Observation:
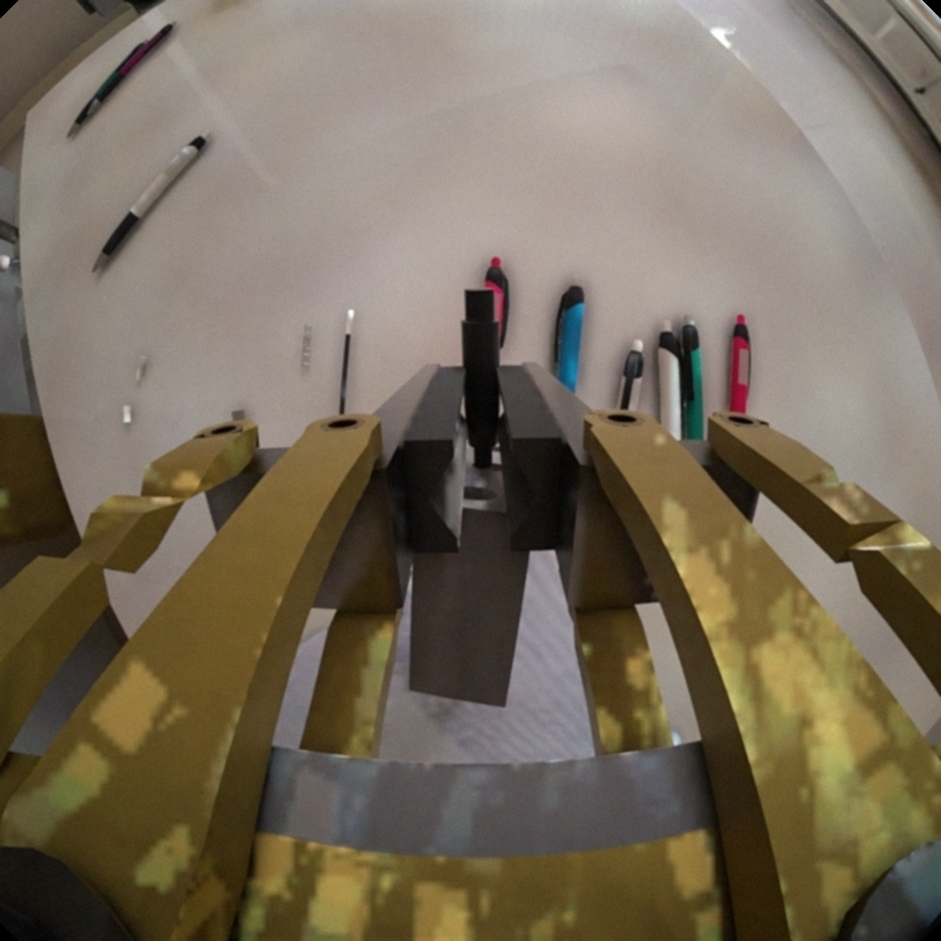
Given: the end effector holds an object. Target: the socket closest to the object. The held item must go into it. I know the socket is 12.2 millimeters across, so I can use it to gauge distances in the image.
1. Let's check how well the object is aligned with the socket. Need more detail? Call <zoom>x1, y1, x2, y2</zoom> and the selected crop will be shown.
<zoom>420, 340, 610, 530</zoom>
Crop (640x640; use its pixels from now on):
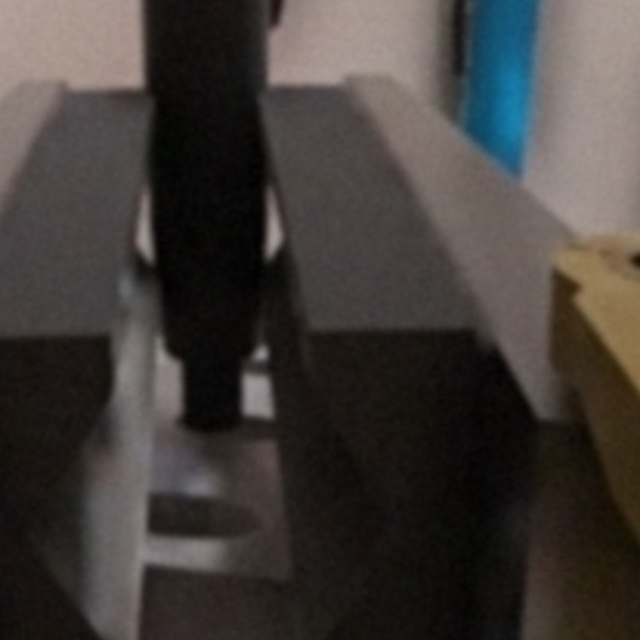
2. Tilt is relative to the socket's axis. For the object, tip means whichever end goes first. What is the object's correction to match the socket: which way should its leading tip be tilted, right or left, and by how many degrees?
Left, 6 degrees
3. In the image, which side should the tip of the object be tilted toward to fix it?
Left
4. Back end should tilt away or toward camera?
away
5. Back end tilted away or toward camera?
toward
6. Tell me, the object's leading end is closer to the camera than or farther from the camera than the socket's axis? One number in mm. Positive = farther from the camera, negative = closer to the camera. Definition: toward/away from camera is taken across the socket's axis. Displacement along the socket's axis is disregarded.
-1.9
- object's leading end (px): [213, 420]
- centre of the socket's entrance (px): [236, 426]
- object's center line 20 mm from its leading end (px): [208, 216]
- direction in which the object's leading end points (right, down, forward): [0.03, 0.89, 0.45]
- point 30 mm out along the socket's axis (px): [266, 108]
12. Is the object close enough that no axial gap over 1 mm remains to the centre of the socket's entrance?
yes
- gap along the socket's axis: 0.8 mm
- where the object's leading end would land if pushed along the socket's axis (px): [212, 428]
